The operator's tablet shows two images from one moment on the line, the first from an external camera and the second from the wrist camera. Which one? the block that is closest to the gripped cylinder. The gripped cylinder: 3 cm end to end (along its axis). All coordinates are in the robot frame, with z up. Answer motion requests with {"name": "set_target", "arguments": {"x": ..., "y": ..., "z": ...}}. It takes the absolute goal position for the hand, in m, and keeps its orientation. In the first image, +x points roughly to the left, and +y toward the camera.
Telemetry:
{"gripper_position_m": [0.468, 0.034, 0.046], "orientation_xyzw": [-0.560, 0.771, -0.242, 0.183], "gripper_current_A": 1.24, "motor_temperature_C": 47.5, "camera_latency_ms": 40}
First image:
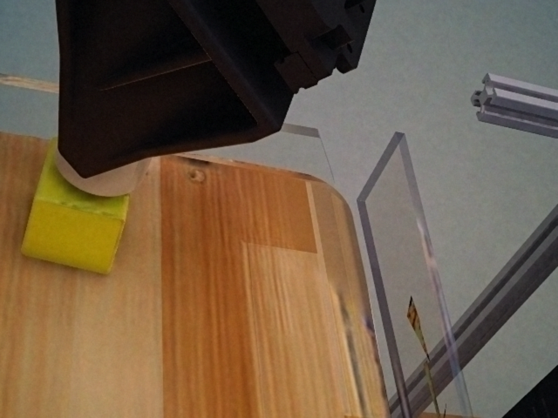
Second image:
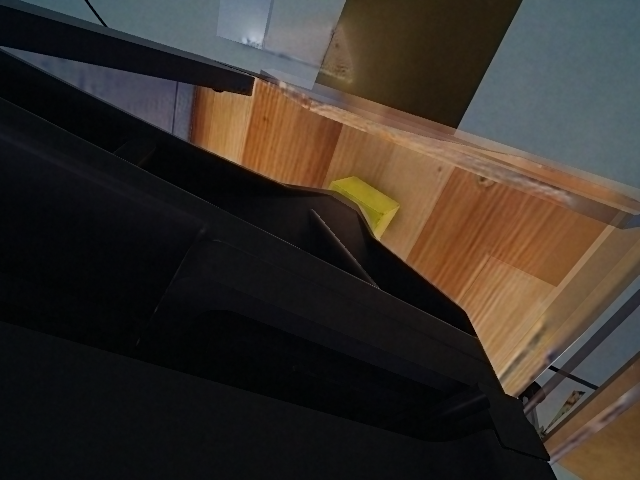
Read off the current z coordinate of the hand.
0.046 m
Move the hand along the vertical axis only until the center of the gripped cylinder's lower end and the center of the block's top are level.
{"name": "set_target", "arguments": {"x": 0.468, "y": 0.034, "z": 0.040}}
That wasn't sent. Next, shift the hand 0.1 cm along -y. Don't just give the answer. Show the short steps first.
Now at [0.468, 0.034, 0.046]
Move by [0.000, -0.001, 0.000]
x: 0.468 + 0.000 = 0.468
y: 0.034 - 0.001 = 0.033
z: 0.046 + 0.000 = 0.046
Final answer: {"name": "set_target", "arguments": {"x": 0.468, "y": 0.033, "z": 0.046}}
